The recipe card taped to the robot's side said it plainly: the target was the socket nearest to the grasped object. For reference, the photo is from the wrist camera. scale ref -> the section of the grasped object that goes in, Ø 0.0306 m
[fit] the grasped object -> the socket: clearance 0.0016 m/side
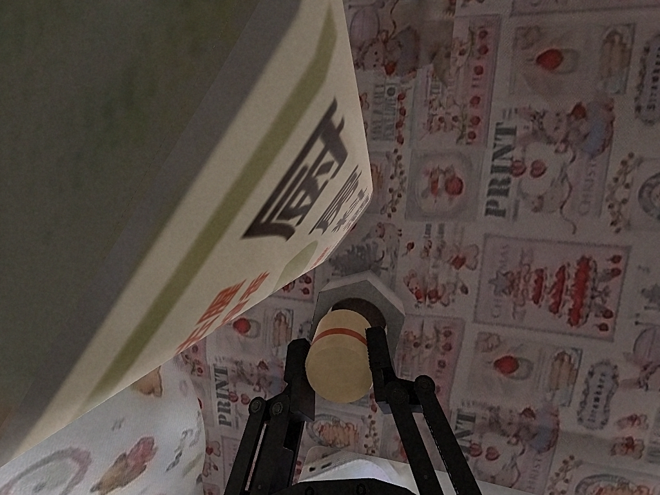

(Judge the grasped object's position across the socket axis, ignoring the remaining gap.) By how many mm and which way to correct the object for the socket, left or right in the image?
4 mm right
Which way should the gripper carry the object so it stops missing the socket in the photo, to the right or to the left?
It should carry it to the right.
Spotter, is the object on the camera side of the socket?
No
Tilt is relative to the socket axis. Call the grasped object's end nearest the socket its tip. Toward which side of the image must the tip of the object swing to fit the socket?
Right
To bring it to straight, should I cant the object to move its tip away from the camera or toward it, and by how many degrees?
Tip away from the camera, 9°
